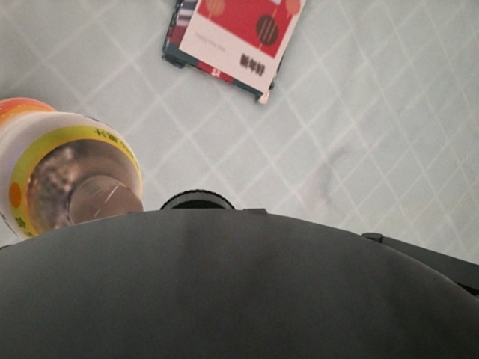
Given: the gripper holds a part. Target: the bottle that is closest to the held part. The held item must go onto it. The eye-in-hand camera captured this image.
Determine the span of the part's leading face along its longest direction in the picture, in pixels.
91 px
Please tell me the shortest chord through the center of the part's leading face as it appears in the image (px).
88 px
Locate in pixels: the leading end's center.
(197, 233)
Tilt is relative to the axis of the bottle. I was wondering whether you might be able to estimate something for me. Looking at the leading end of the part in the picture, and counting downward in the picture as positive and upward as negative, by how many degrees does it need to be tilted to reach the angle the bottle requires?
-6°
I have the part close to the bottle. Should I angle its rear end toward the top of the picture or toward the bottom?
Bottom
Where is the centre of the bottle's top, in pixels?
(113, 216)
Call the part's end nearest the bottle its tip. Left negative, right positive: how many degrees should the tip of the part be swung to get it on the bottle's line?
-27°
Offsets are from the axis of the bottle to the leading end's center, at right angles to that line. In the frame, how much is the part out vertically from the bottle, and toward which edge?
2.8 mm, toward the top edge
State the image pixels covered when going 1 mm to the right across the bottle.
2.5
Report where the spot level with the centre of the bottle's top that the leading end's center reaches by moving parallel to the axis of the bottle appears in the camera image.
(150, 203)
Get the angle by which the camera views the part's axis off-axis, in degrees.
14°
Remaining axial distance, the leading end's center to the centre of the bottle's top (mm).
41.4 mm
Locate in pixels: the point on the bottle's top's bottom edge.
(115, 247)
